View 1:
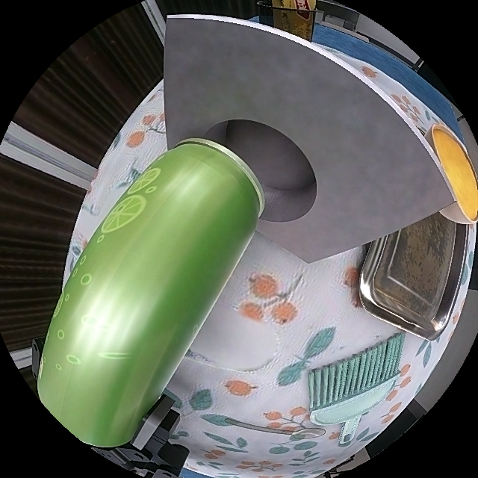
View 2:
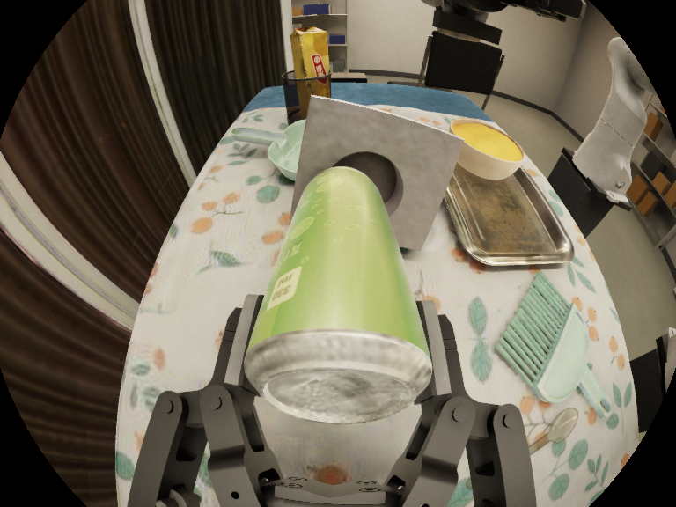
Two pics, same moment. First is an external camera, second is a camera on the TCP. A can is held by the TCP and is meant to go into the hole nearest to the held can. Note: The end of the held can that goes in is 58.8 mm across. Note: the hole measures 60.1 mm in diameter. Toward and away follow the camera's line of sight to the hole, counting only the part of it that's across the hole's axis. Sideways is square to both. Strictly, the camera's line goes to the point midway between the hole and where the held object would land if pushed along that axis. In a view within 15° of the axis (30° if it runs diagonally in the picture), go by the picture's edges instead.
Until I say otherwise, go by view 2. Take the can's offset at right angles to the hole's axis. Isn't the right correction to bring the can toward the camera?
Yes
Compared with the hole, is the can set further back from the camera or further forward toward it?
Further back
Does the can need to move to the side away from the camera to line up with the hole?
No
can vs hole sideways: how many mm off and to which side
18.0 mm, left
